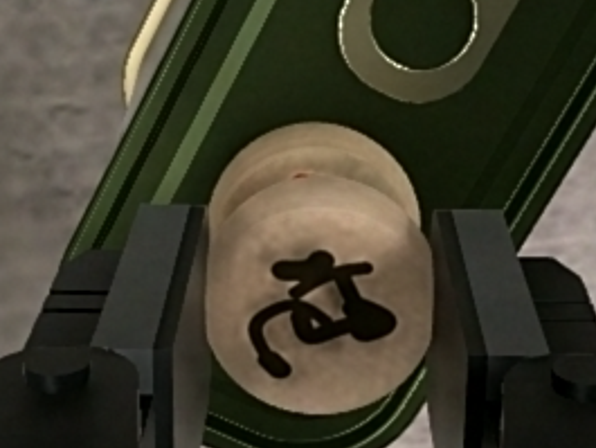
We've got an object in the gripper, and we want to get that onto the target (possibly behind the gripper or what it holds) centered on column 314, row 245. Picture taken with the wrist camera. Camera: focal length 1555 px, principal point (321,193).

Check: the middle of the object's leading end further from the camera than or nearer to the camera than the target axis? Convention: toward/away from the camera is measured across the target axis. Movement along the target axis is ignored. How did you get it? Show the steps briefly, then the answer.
Leading end at (319,273), target at (314,245)
Gap along the axis ≈ 12.3 mm
Pushed straight on, it lands at (316,228)
Its miss has a component of 16.9 px nearer to the camera
Scale that way ≈ 8.07 px/mm
Offset = 16.9 / 8.07 = 2.1 mm
Final answer: nearer
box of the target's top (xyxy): [213, 149, 417, 336]
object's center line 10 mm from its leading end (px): (319,317)
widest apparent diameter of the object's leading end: 222 px
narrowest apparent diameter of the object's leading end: 200 px
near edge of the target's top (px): (309,148)
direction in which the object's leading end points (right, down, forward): [0.00, -0.39, 0.92]
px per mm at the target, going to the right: 8.8
